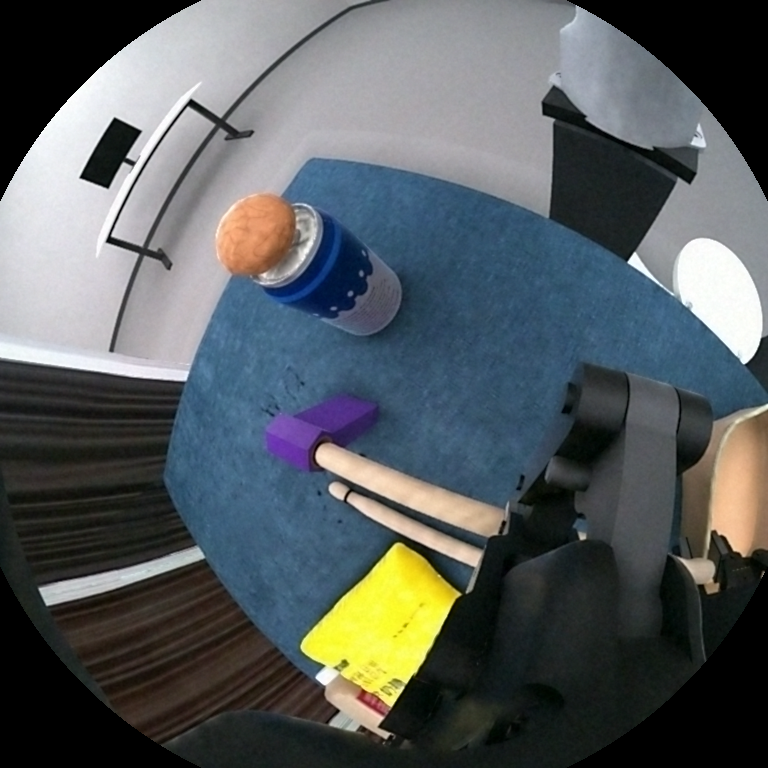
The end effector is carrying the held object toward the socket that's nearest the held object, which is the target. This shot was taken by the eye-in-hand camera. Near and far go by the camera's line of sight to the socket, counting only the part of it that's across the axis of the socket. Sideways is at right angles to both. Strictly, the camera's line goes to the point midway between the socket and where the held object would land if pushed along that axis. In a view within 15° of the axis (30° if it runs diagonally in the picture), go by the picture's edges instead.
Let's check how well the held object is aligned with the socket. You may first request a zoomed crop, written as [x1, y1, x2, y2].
[300, 390, 430, 520]
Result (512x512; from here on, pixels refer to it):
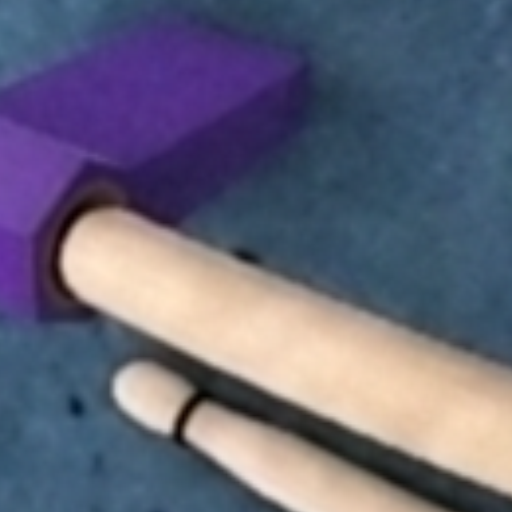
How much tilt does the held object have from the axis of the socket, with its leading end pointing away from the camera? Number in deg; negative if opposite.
5
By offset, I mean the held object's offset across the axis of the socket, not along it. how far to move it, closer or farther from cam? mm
farther, 4.1 mm
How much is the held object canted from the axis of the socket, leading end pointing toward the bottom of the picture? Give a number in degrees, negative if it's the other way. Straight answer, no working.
-2
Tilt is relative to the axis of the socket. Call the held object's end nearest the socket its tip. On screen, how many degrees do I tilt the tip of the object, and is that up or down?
2°, down
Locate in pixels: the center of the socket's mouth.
[87, 245]
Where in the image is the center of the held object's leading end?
[82, 244]
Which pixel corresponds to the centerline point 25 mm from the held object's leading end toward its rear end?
[208, 304]
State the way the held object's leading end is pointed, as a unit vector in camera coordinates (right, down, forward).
[-0.84, -0.21, 0.51]
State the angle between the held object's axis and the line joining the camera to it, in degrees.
52
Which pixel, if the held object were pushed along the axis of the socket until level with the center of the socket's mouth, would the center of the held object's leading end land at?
[74, 241]
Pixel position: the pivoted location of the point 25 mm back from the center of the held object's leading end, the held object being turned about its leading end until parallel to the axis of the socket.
[217, 301]
